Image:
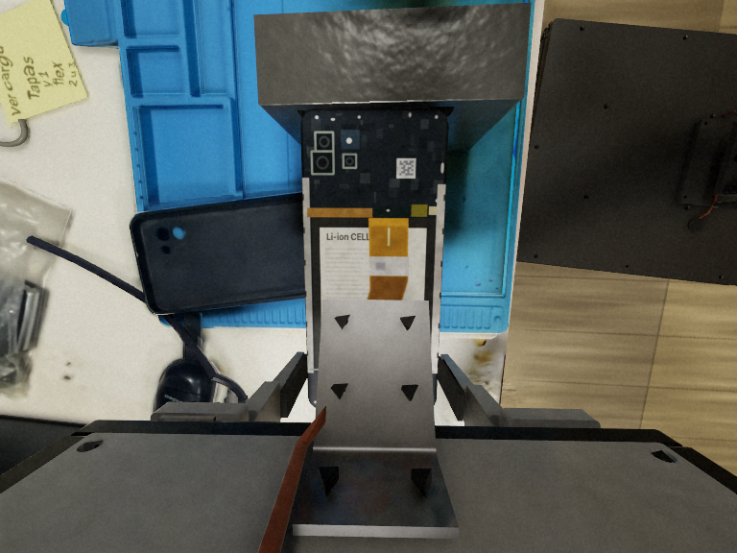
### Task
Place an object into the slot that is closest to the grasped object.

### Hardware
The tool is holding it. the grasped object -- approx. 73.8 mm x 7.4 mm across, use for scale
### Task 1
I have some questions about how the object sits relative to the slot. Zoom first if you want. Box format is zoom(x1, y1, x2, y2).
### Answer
zoom(200, 40, 480, 320)
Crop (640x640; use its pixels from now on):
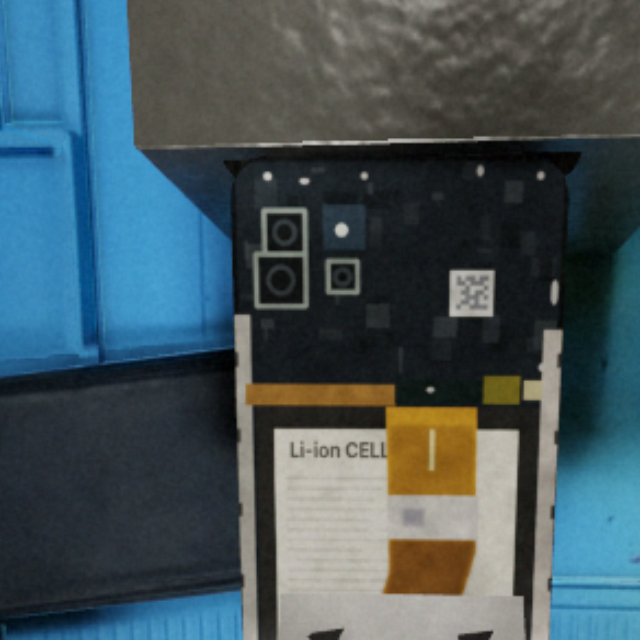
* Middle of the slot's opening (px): [400, 167]
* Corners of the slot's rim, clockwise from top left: [221, 160], [583, 151], [570, 175], [237, 182]
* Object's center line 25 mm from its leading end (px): [398, 280]
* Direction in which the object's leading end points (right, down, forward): [0.01, -0.99, -0.15]
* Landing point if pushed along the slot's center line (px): [399, 156]
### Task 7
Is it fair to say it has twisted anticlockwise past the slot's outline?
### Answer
No
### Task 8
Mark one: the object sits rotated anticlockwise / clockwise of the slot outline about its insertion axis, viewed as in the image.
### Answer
clockwise
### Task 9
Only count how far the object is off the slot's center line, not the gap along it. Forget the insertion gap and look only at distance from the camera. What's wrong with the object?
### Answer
Too close to the camera.
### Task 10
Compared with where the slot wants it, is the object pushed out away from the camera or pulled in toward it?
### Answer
Pulled in
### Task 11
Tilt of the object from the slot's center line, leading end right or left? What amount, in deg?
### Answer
0°
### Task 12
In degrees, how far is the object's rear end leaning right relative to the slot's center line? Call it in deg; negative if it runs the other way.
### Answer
0
